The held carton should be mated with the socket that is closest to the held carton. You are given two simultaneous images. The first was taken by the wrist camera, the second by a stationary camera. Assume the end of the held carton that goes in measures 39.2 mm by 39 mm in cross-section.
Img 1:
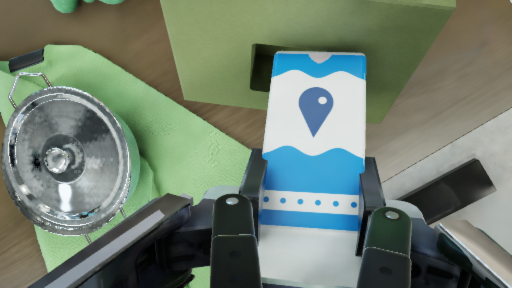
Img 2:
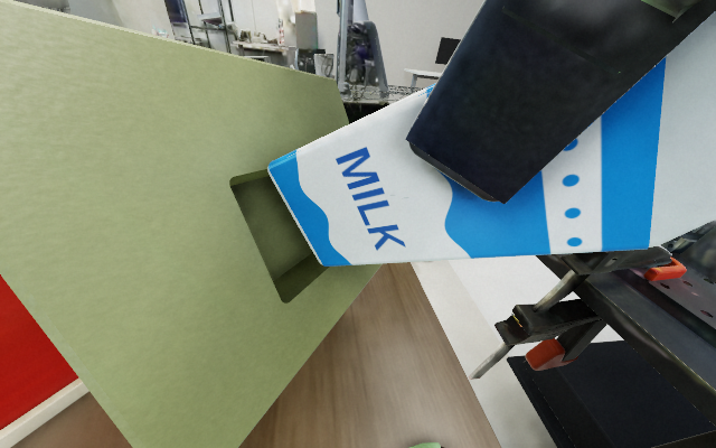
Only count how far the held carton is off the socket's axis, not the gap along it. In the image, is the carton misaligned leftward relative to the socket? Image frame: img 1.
No

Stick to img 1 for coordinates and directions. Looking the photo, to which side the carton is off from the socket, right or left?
Right

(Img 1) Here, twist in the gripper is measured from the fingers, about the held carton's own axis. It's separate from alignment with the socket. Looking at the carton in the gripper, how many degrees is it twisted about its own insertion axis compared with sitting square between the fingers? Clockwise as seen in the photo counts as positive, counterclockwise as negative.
-4.4°

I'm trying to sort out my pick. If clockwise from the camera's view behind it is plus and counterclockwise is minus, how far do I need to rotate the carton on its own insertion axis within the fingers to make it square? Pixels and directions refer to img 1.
4.4°

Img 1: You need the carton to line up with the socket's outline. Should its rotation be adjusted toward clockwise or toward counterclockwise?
It should be adjusted toward clockwise.

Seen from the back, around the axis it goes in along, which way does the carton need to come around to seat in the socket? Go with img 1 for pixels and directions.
Clockwise

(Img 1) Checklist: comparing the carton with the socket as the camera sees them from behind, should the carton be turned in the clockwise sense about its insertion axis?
Yes

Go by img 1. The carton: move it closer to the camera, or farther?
Farther

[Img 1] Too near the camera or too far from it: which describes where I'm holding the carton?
Too near the camera.
